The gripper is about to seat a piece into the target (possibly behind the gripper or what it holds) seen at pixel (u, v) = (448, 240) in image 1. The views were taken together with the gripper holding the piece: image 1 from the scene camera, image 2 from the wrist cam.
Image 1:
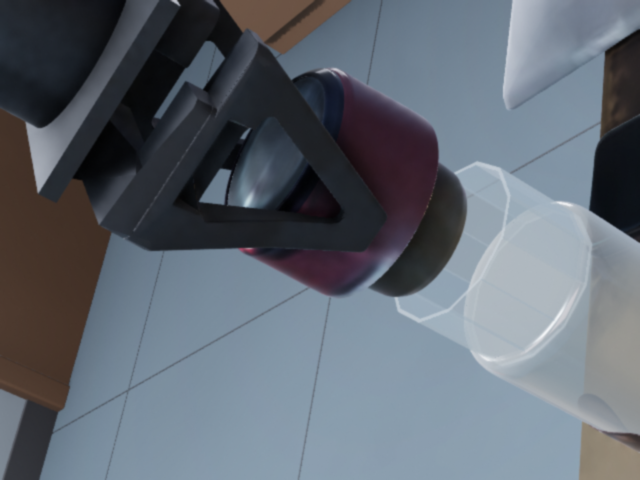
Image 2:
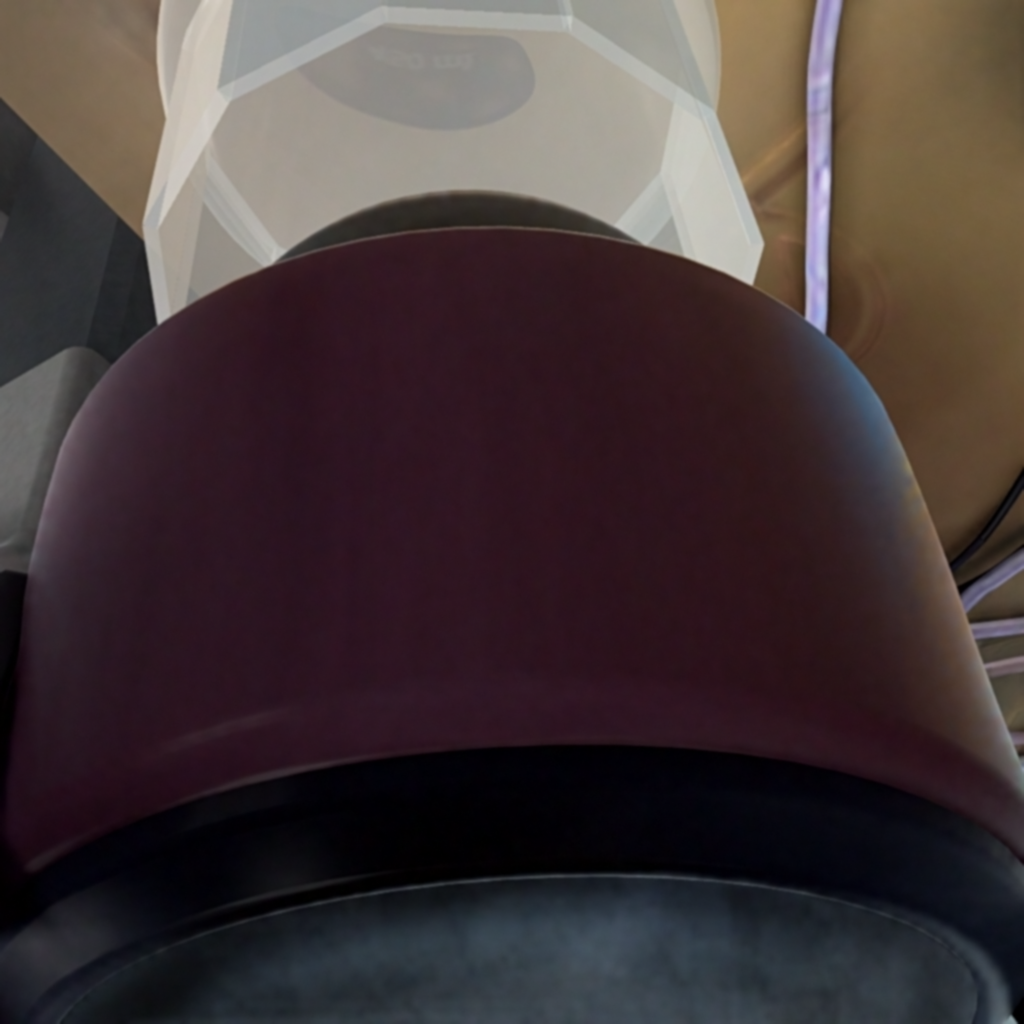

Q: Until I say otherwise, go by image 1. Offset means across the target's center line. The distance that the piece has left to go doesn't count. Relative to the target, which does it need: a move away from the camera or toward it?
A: away
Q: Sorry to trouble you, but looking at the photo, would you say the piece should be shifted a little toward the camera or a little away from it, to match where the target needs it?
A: away
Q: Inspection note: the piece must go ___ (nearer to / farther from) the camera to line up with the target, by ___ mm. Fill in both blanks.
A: Farther from, 0.9 mm
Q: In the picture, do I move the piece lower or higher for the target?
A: Move it higher in the picture.
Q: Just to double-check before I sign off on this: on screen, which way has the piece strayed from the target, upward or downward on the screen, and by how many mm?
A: Downward, 3.0 mm
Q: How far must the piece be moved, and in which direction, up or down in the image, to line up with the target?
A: 3.0 mm up
